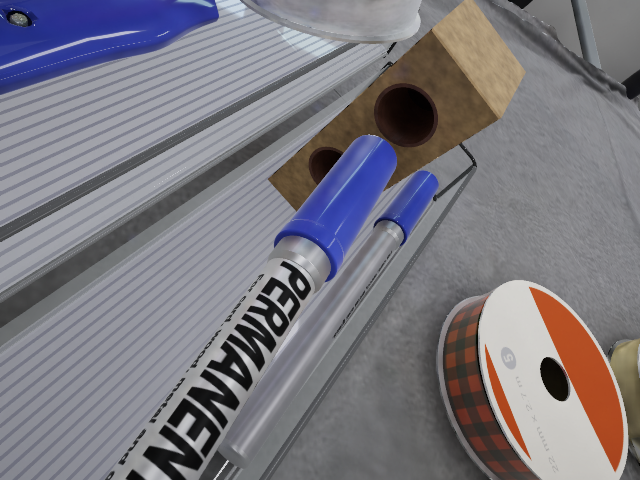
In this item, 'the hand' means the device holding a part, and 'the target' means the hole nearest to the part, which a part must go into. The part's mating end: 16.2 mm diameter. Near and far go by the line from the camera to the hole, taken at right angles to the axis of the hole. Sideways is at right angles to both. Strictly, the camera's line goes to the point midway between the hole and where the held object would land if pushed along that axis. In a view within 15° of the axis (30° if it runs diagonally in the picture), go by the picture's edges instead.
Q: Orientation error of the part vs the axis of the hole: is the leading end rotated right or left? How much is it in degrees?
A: 4° left
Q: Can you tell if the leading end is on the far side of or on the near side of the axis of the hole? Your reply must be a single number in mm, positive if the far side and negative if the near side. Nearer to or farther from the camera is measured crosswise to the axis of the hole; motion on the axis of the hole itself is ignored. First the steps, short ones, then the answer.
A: Leading end at (373, 156), hole at (404, 116)
Gap along the axis ≈ 17.9 mm
Pushed straight in, it lands at (395, 131)
Its miss has a component of 17.7 px to the far side
Scale that way ≈ 2.7 px/mm
Offset = 17.7 / 2.7 = 6.6 mm
Answer: 6.6
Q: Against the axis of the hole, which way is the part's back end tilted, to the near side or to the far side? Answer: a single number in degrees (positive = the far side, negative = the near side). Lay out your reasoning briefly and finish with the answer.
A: If it were straight, the part would be seen about 37° from end-on
It's seen about 38° from end-on
Its back end leans 38 - 37 = 1° to the far side, so its leading end points to the near side
Answer: 1
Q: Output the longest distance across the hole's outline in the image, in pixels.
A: 59
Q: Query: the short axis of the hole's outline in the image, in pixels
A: 53
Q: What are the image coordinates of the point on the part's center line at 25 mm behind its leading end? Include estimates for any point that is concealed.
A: (340, 204)
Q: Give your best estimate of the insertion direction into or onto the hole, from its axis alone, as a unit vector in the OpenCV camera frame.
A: [0.48, -0.59, 0.65]
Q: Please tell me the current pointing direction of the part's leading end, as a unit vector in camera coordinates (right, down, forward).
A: [0.43, -0.64, 0.64]
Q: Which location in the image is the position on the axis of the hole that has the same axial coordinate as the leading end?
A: (383, 141)
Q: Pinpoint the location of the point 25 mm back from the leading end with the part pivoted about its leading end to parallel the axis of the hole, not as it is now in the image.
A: (336, 199)
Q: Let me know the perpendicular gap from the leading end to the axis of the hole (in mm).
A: 6.6
